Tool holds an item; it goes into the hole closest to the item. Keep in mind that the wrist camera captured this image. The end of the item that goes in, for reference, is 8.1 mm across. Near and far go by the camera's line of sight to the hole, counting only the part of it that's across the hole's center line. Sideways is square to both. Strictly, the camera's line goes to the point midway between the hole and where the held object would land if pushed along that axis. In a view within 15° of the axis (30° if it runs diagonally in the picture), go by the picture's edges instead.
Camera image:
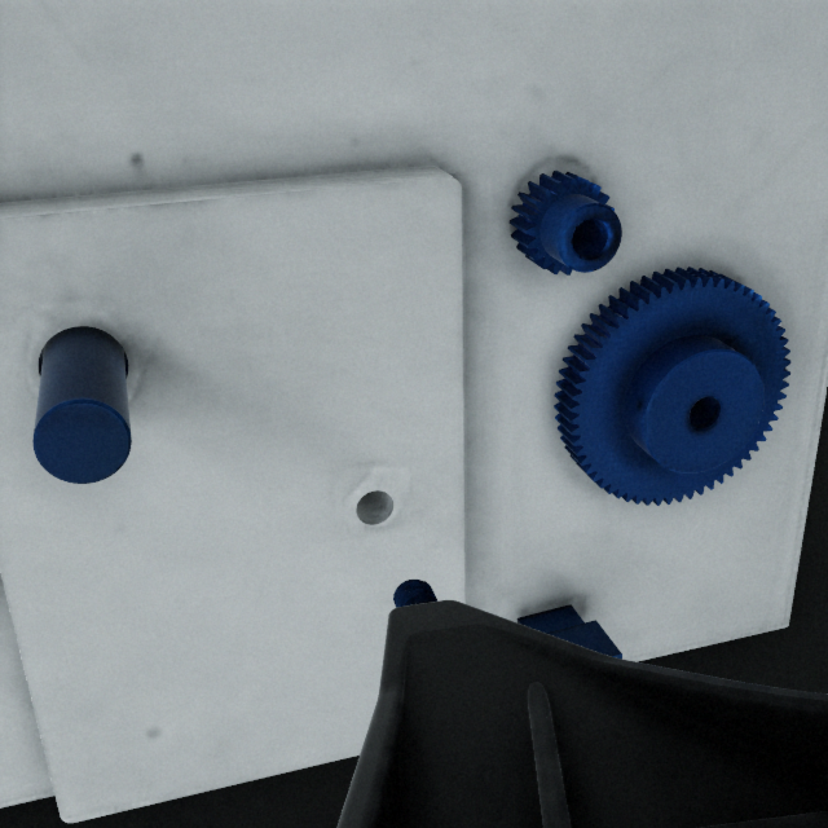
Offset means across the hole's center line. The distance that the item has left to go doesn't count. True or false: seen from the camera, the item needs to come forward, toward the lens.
False

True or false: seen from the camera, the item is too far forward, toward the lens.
True

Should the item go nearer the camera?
No

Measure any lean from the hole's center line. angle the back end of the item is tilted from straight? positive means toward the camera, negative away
+9°

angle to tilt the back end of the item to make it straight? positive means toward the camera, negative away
-9°

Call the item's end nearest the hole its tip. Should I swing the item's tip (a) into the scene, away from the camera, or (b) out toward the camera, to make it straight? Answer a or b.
b

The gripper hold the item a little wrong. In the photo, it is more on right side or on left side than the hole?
Left side
